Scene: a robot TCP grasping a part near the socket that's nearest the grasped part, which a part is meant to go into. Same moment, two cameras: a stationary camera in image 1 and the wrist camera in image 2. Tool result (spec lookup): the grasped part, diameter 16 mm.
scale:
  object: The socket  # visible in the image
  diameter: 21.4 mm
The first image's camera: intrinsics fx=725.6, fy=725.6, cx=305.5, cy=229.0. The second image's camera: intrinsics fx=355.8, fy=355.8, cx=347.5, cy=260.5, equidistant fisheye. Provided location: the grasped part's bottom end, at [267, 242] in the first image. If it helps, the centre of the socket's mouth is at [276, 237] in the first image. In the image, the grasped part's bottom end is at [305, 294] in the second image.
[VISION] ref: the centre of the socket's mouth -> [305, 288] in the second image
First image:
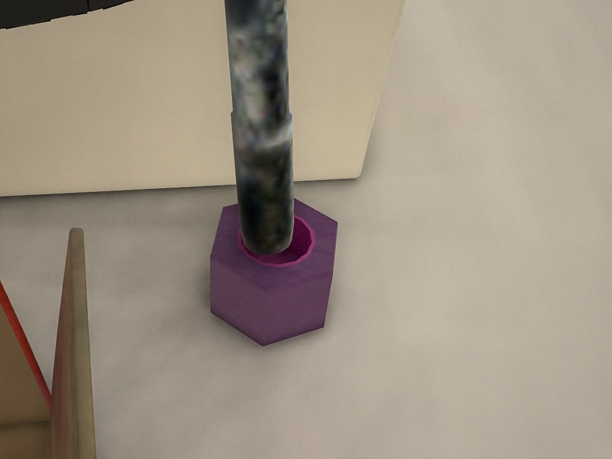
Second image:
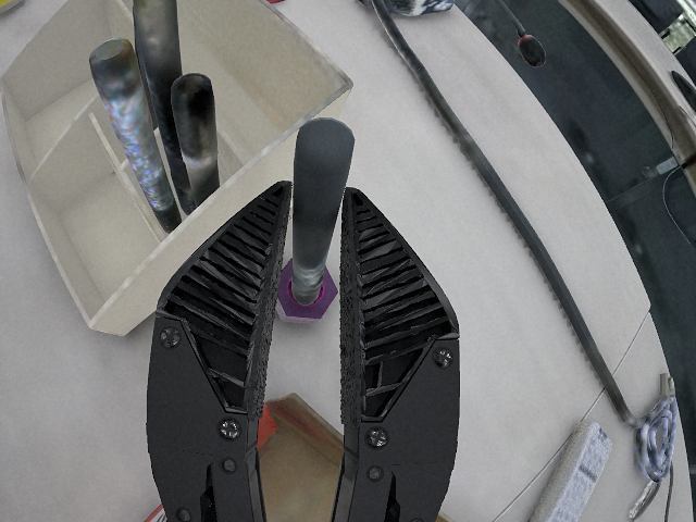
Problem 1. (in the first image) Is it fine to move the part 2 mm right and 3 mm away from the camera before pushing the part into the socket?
No. Tilt the part's top 5 degrees right and 7 degrees towards the camera, pivoting on its leading end. Then make that move, and guide it straight in.
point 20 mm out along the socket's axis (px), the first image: [280, 187]
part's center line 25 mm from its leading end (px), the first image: [264, 171]
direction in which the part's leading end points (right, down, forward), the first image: [0.00, 0.78, 0.62]
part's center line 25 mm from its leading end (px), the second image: [306, 282]
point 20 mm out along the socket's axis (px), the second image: [311, 280]
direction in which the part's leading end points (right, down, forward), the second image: [-0.14, 0.34, 0.93]
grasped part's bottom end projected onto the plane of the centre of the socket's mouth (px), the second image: [305, 294]
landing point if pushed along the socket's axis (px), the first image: [267, 244]
